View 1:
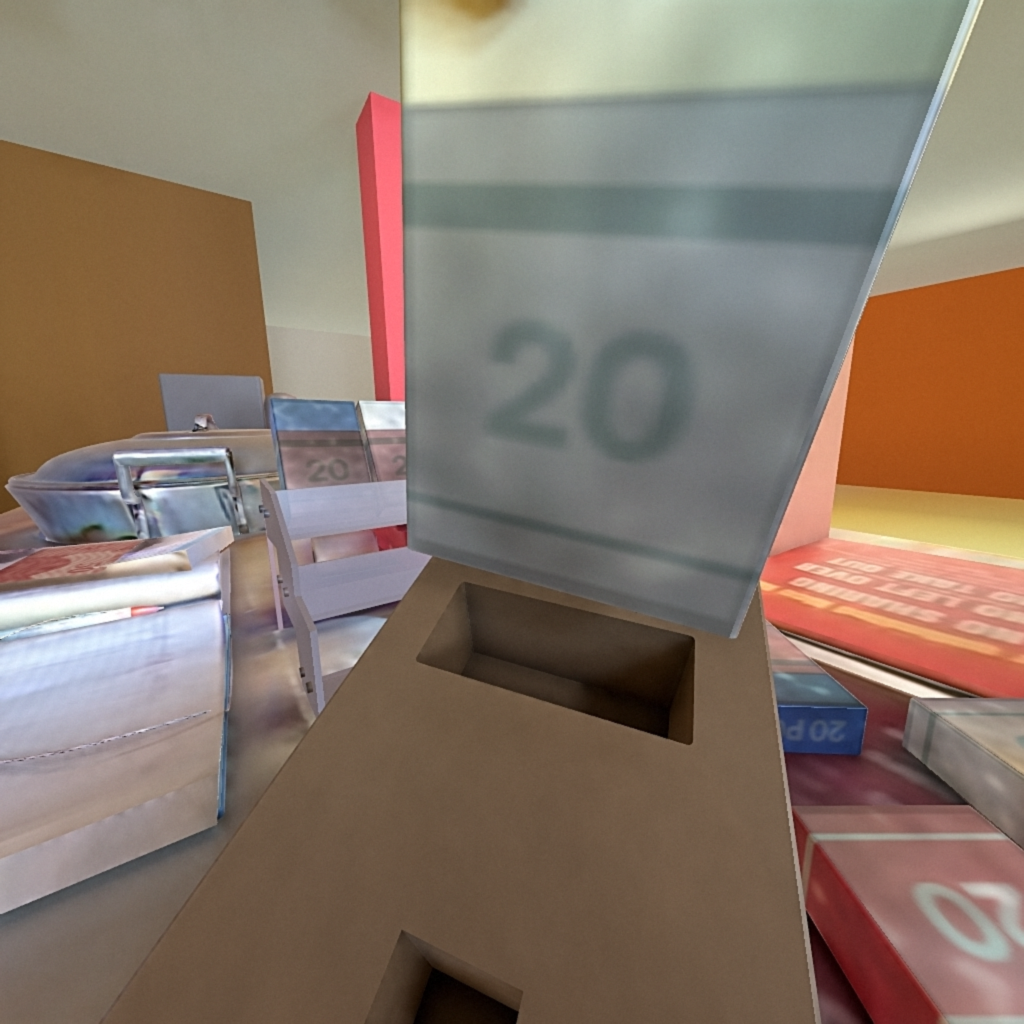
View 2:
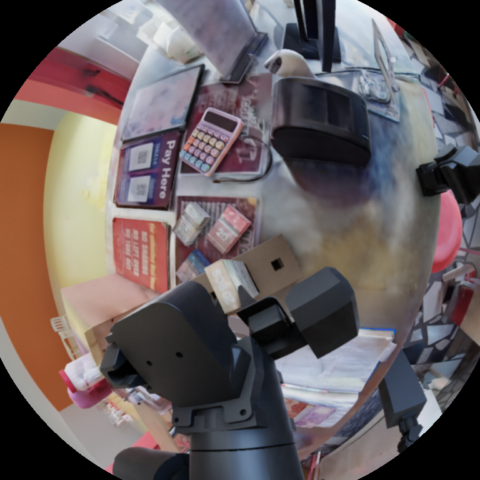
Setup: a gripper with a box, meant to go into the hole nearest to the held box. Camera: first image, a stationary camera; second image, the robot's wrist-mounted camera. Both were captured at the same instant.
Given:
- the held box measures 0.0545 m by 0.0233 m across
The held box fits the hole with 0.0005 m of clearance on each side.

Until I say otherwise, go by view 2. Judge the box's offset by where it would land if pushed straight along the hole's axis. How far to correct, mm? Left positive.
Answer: -2.5 mm
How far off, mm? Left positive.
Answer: 2.5 mm
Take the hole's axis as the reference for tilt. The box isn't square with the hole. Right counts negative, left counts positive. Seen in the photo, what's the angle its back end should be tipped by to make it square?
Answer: -13°
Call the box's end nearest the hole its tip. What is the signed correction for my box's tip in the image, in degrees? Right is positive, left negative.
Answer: -13°
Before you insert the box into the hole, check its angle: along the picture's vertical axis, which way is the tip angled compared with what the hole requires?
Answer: Up
